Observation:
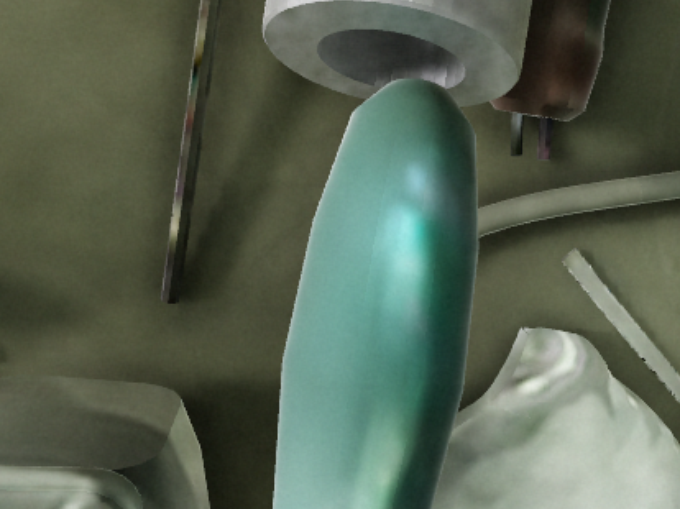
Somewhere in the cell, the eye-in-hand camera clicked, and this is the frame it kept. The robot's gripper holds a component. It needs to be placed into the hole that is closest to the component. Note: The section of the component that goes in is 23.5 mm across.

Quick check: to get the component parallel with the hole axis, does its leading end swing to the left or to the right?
left
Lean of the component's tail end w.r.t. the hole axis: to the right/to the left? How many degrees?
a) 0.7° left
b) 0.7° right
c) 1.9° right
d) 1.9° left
d
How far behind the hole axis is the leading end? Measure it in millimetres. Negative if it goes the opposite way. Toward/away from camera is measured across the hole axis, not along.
6.0
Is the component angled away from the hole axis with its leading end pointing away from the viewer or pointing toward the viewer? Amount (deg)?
away, 10.1°
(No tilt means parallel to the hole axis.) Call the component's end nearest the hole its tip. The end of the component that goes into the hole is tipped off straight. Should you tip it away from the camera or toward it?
toward
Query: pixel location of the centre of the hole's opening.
(391, 64)
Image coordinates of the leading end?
(422, 91)
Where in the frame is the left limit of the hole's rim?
(316, 51)
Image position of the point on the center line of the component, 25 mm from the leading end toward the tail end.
(396, 229)
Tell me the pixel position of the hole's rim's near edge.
(393, 31)
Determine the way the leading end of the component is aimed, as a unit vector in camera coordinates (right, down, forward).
[0.18, -0.97, 0.16]
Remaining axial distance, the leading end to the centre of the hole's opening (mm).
1.4 mm
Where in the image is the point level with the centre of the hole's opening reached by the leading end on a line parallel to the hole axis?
(423, 82)
